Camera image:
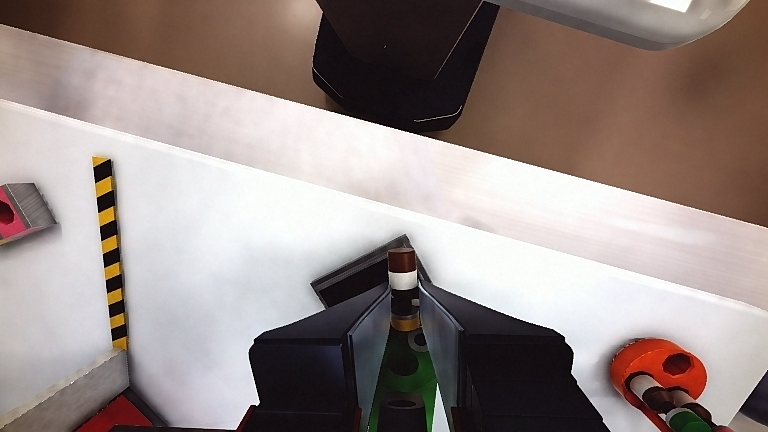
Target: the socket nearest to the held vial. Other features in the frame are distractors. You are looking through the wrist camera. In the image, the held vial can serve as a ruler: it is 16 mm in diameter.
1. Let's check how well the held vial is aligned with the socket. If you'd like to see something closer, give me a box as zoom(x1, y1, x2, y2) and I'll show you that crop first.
zoom(320, 200, 520, 400)
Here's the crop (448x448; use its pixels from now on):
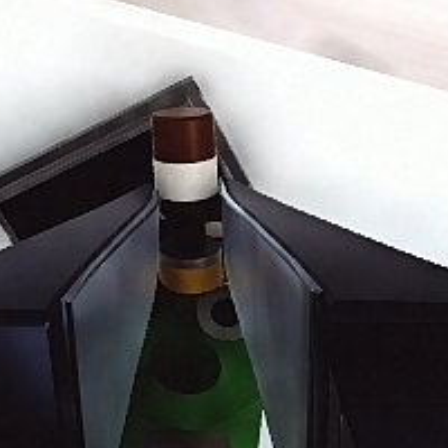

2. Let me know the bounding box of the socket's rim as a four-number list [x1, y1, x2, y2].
[148, 334, 221, 394]

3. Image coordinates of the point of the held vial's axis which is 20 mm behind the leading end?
[186, 200]

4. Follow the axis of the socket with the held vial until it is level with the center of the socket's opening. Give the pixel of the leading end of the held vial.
[185, 350]

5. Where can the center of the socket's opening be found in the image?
[184, 362]

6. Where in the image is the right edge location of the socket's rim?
[221, 368]

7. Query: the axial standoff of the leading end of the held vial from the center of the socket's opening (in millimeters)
21

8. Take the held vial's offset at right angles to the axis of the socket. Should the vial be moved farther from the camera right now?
No

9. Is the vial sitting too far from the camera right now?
Yes

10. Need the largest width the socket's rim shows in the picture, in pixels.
74

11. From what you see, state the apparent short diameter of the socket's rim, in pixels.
57

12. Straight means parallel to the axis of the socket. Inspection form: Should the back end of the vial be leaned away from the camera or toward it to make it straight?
The back end should be leaned 9° toward the camera.

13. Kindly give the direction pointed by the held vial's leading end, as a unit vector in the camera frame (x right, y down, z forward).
[0.06, 1.00, 0.02]

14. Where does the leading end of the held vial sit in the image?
[191, 278]
